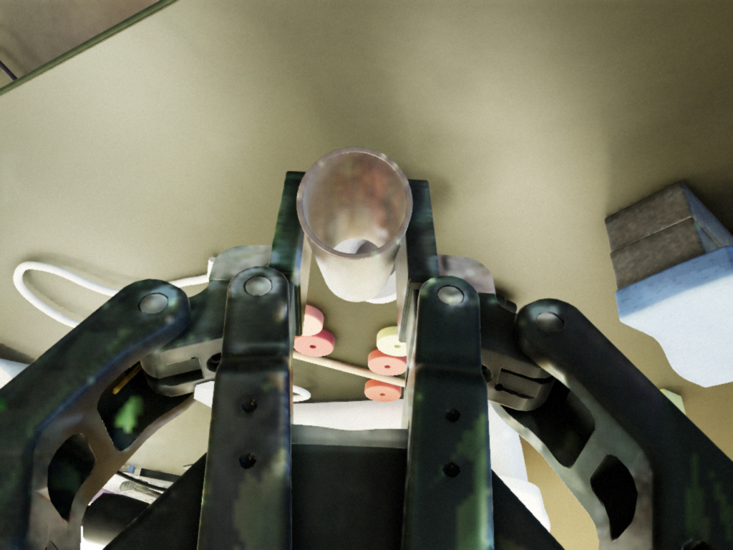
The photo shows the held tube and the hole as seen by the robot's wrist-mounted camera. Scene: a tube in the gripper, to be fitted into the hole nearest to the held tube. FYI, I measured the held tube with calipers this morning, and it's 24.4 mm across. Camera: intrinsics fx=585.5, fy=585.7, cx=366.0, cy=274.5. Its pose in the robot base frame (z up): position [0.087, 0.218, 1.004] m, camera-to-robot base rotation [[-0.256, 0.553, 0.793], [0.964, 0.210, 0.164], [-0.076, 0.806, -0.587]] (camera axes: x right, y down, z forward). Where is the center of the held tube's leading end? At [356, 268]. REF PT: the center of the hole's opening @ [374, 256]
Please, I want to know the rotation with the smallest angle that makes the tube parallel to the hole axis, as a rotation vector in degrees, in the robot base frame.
[2, 4, 5]
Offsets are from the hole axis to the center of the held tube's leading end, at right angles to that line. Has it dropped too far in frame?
Yes
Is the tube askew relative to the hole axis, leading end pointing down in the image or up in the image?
Down
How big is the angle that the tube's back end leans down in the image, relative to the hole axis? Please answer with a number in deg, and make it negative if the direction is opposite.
-3
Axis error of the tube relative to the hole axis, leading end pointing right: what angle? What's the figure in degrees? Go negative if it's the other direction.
-5
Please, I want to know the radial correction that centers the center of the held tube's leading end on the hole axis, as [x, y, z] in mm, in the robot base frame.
[-8.2, -4.1, -15.3]
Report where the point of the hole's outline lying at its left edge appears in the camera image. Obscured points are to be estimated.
[348, 256]
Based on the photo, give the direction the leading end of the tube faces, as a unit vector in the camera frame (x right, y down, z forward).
[-0.01, 0.14, 0.99]
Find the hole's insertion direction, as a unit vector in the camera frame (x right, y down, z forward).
[0.08, 0.10, 0.99]
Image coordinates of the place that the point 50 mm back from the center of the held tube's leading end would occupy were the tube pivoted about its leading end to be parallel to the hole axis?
[338, 248]
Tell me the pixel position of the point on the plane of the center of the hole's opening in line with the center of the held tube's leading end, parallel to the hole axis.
[375, 289]
